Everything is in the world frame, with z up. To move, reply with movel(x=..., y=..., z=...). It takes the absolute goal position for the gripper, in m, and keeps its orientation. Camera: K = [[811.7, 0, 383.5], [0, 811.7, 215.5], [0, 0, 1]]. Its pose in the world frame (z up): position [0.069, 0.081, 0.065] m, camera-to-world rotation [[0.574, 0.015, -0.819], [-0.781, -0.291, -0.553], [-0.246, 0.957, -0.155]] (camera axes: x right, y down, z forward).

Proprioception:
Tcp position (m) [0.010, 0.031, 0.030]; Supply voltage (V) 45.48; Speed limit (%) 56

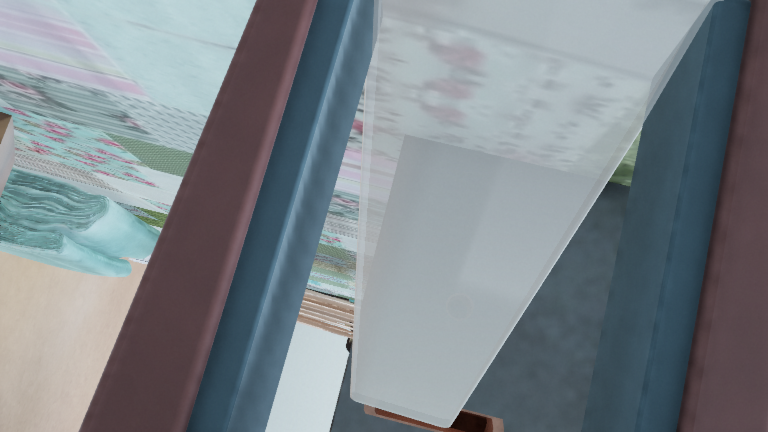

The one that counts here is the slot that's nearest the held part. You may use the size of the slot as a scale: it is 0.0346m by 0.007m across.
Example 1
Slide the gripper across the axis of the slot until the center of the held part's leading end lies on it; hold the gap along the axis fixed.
movel(x=0.016, y=0.023, z=0.029)
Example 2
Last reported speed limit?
56%
